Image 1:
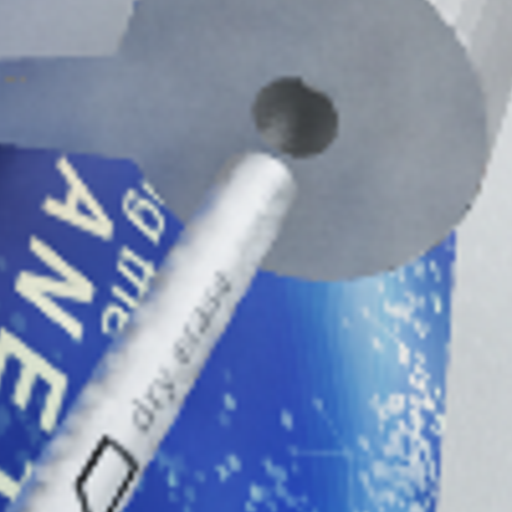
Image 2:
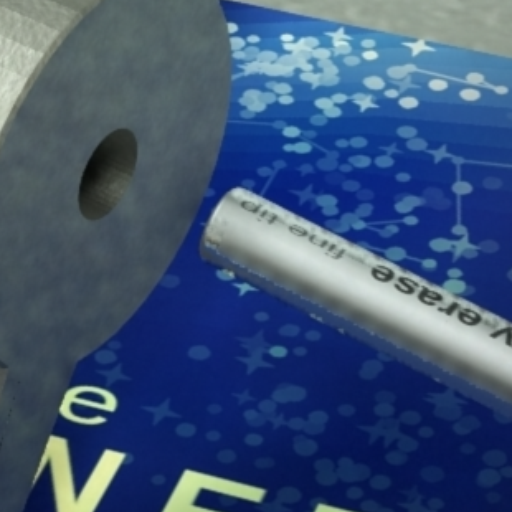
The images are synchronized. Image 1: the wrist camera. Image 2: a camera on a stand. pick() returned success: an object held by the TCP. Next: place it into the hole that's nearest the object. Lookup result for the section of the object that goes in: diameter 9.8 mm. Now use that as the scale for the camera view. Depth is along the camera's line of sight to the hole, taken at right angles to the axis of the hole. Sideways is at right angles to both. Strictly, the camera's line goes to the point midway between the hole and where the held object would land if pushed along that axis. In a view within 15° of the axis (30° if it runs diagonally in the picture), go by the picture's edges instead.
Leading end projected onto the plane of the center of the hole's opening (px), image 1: [295, 122]
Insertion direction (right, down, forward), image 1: [0.37, -0.55, 0.75]
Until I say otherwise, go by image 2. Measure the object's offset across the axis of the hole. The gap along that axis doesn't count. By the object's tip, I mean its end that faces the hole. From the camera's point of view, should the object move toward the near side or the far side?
Toward the near side.
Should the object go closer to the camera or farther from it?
Closer
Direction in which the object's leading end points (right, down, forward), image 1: [0.42, -0.65, 0.64]
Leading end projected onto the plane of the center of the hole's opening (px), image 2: [111, 174]
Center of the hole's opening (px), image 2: [108, 174]
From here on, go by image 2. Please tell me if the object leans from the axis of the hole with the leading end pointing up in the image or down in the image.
Up
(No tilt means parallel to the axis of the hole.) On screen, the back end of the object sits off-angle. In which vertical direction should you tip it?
Up
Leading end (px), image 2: [218, 222]
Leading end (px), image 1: [260, 180]
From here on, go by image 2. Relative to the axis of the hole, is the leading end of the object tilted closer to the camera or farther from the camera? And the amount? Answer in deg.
Closer, 8.4 degrees
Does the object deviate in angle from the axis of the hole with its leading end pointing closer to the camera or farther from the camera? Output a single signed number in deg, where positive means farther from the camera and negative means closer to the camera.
-8.4
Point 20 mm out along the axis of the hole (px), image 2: [246, 236]
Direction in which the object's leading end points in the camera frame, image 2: [-0.84, -0.42, 0.33]
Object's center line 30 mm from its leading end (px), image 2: [442, 335]
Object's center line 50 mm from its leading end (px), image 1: [82, 481]
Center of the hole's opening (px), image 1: [295, 118]
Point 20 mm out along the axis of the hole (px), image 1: [249, 193]
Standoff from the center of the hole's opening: 16 mm
